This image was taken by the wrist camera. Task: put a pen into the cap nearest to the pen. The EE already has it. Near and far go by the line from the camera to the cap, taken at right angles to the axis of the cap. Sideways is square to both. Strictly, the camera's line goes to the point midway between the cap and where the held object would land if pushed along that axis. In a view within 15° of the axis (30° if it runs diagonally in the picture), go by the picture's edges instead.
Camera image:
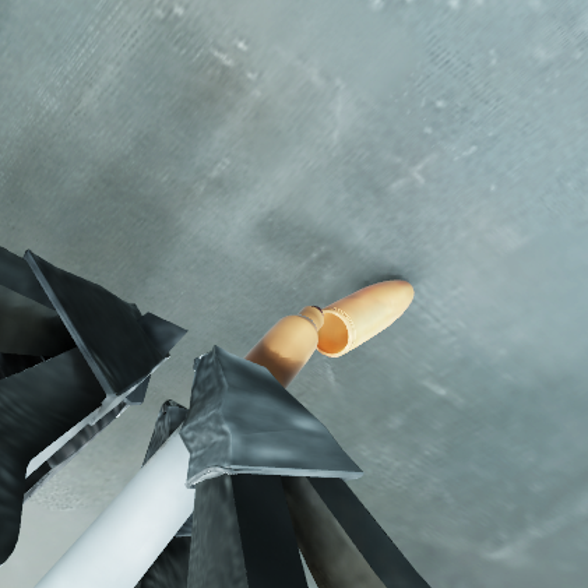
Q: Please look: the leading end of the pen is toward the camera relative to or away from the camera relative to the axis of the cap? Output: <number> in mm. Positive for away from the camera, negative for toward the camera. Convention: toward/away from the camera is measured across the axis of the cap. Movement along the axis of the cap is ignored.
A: -5.7
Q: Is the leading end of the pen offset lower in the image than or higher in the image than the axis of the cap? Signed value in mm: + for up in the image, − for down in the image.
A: 6.8
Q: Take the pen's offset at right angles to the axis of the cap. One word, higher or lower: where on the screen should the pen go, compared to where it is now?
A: lower
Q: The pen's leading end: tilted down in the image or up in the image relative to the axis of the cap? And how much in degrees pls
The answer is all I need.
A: Up, 14°
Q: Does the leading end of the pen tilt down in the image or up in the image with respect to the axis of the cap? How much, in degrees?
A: Up, 14°
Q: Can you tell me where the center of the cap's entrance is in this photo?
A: (329, 333)
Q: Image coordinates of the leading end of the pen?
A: (319, 308)
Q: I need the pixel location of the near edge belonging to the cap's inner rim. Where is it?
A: (345, 325)
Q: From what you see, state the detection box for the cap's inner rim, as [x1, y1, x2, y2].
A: [310, 312, 348, 354]
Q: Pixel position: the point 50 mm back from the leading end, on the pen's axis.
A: (221, 425)
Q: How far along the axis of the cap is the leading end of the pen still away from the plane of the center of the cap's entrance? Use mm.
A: 7.9 mm
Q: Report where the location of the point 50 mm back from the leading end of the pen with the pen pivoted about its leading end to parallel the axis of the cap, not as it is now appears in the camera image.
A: (194, 370)
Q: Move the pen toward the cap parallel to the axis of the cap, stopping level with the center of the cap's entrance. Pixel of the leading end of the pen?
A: (333, 301)
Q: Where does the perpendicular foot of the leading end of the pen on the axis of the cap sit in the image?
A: (314, 341)
